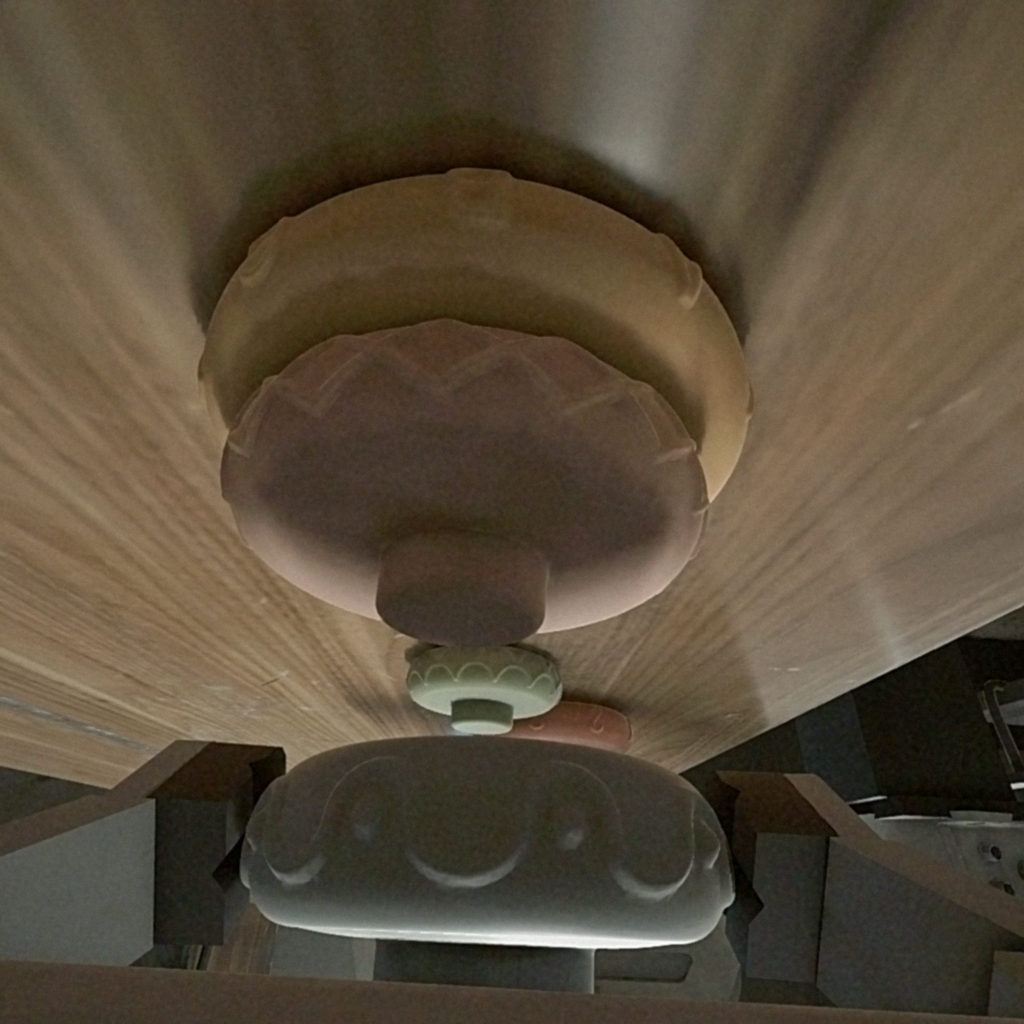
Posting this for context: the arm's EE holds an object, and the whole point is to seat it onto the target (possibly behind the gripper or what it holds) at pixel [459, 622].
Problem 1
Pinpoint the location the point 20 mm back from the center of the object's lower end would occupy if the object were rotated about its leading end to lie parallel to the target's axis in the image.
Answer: (483, 961)
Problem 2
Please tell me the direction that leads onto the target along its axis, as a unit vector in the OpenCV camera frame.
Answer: [0.04, -0.85, 0.53]
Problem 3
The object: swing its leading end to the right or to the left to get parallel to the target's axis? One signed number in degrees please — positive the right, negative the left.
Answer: 0
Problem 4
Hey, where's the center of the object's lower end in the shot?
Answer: (493, 784)
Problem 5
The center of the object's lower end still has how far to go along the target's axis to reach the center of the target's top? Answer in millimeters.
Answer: 21 mm
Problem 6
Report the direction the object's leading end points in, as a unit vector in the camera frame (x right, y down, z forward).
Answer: [0.04, -0.80, 0.60]
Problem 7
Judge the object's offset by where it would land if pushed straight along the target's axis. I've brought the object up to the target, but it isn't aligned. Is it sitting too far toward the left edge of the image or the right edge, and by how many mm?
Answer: The right edge, 7 mm
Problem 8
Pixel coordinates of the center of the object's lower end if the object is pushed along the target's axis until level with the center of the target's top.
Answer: (501, 640)
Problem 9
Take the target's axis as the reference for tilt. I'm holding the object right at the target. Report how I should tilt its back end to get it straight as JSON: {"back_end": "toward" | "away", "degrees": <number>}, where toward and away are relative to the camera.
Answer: {"back_end": "away", "degrees": 5}
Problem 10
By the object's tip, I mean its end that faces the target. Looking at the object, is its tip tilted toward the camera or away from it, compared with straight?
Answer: away
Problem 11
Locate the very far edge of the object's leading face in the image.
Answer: (486, 816)
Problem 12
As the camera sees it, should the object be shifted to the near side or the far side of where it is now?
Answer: the near side
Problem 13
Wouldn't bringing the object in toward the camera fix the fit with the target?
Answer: Yes
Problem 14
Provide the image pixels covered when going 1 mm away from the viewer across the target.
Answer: 2.4
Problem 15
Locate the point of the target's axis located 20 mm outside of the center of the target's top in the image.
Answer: (446, 765)
